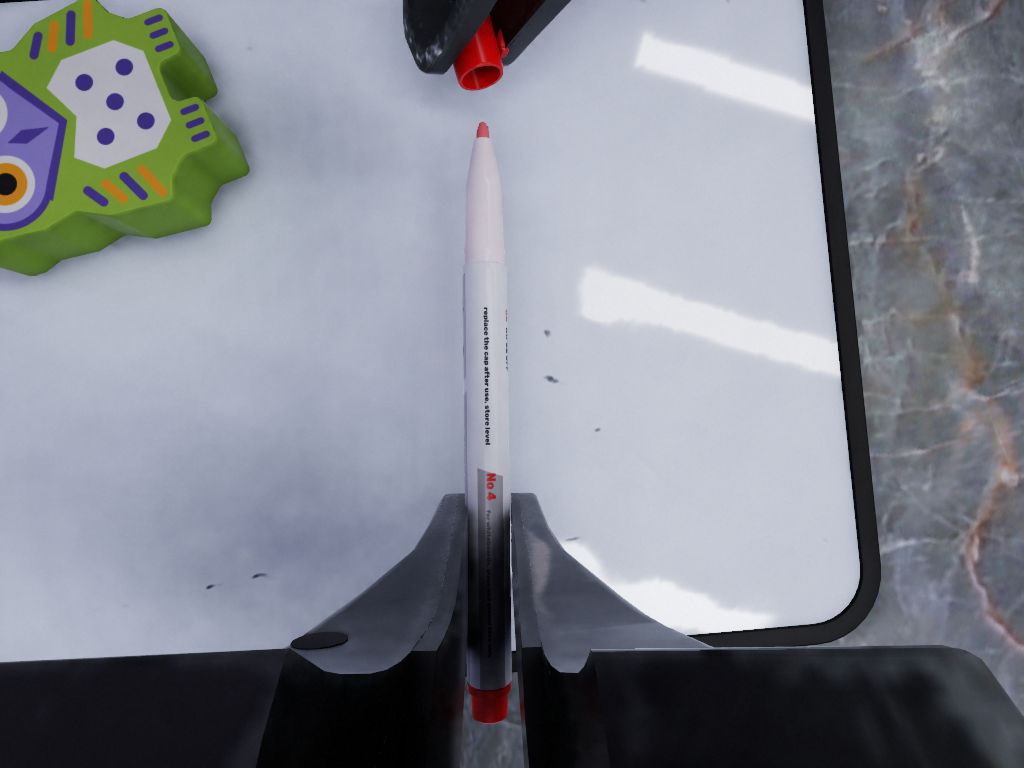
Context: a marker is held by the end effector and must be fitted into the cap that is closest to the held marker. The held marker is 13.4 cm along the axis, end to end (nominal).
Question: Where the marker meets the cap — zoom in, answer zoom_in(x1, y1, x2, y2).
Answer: zoom_in(340, 0, 610, 270)
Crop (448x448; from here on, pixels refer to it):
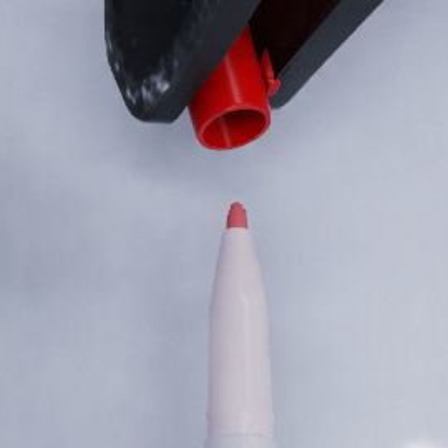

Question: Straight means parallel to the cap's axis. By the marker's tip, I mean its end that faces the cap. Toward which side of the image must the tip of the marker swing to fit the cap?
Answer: Left

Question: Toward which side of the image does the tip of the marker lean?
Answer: Right

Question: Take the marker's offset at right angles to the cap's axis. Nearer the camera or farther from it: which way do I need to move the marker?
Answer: Nearer the camera.

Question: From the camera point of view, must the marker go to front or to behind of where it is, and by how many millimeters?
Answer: To front, 2.4 mm

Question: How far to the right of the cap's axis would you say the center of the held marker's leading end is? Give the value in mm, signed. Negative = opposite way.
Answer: -2.3

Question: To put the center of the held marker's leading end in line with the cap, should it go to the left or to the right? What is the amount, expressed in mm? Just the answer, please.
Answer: Right, 2.3 mm
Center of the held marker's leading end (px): [237, 202]
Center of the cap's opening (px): [234, 128]
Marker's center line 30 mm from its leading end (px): [239, 421]
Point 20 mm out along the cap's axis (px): [273, 271]
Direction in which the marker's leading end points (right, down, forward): [-0.01, -1.00, 0.01]
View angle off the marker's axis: 66°
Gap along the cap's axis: 8.6 mm
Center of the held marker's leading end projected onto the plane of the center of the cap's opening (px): [220, 142]
